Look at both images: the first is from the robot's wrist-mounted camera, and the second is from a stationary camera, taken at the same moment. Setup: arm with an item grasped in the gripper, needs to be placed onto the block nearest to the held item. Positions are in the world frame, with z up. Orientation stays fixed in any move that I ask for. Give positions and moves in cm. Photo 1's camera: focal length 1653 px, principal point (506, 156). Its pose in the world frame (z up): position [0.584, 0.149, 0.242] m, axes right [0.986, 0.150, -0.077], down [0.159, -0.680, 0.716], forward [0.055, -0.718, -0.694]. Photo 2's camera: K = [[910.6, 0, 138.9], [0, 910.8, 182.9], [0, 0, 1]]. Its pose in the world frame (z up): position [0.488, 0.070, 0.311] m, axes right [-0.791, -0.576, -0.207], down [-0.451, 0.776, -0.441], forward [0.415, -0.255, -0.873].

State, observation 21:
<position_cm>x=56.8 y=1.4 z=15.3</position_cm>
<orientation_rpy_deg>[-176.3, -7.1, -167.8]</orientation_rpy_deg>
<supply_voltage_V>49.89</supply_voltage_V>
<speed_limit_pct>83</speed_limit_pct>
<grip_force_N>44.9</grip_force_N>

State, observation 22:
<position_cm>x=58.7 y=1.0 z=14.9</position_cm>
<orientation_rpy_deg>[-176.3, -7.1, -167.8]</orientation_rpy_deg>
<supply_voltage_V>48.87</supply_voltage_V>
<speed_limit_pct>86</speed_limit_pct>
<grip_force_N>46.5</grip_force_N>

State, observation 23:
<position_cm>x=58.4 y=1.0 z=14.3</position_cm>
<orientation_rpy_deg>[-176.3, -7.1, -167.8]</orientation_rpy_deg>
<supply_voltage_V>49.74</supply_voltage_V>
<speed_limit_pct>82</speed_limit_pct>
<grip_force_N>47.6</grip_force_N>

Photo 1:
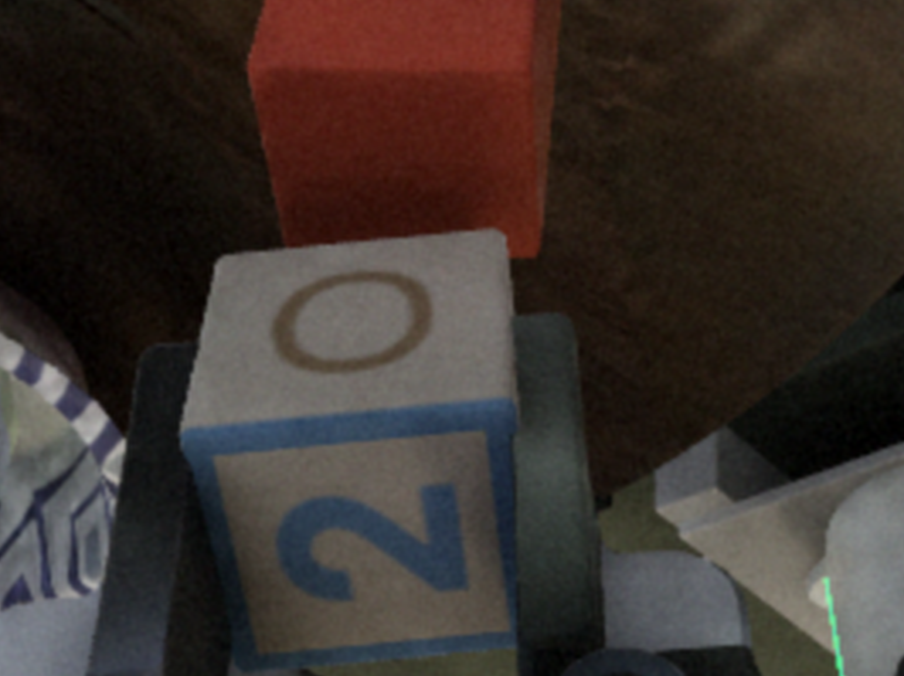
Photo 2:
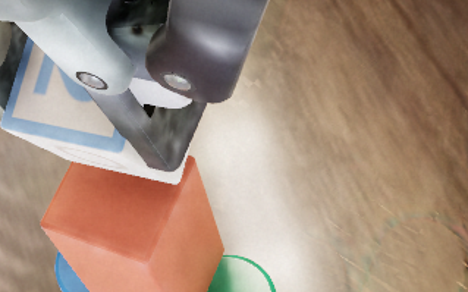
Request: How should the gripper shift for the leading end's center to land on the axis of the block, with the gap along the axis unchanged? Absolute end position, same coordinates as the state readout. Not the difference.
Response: x=58.3 y=2.6 z=14.3
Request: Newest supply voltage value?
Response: 49.74 V
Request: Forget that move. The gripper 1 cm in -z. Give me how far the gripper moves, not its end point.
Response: x=0.0 y=0.0 z=-1.0
